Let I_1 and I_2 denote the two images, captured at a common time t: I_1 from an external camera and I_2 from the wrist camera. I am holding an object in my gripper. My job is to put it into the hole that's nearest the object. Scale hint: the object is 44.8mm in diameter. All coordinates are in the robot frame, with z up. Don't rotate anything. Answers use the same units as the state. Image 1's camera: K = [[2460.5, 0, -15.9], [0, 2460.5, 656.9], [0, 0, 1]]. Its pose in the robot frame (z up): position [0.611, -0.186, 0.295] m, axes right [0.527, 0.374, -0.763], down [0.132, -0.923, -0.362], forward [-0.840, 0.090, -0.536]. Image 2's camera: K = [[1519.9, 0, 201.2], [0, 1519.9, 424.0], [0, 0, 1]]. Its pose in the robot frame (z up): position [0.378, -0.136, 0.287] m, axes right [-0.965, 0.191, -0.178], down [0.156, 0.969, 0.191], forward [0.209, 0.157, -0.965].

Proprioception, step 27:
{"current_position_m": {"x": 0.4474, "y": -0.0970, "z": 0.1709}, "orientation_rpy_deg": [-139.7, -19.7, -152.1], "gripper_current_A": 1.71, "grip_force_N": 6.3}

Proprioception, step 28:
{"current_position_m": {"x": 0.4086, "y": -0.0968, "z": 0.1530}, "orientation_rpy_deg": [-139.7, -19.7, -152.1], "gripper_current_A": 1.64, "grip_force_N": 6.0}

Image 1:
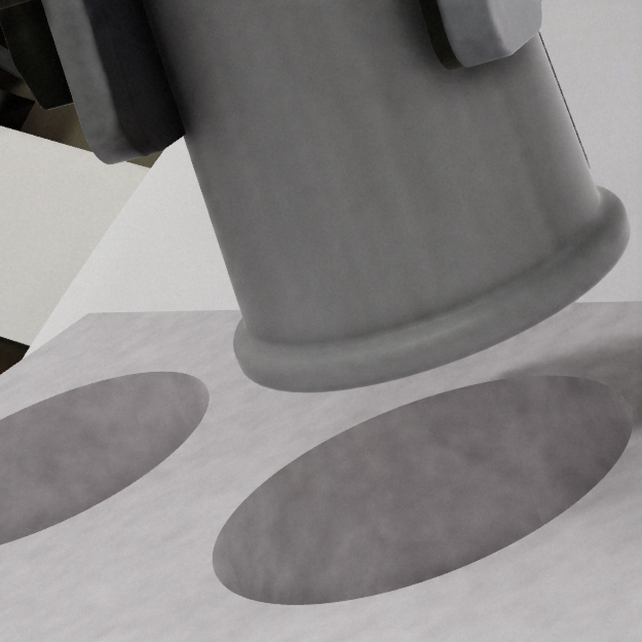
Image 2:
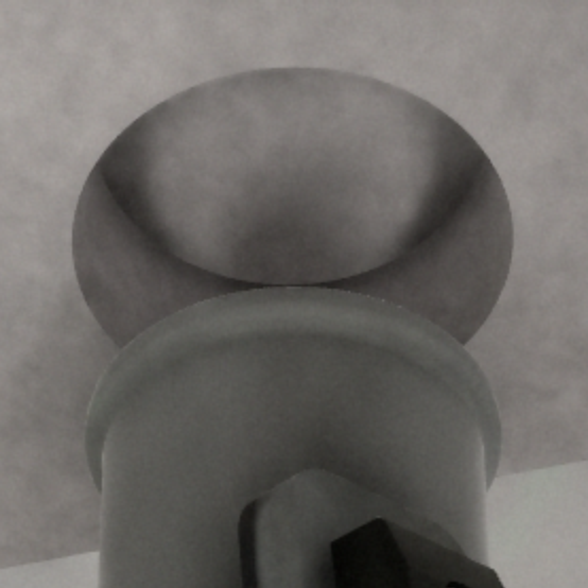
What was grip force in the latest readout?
6.0 N
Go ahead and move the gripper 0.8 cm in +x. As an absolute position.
{"x": 0.4166, "y": -0.0968, "z": 0.1530}
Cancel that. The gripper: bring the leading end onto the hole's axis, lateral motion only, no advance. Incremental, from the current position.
{"x": -0.0021, "y": -0.0079, "z": 0.0056}
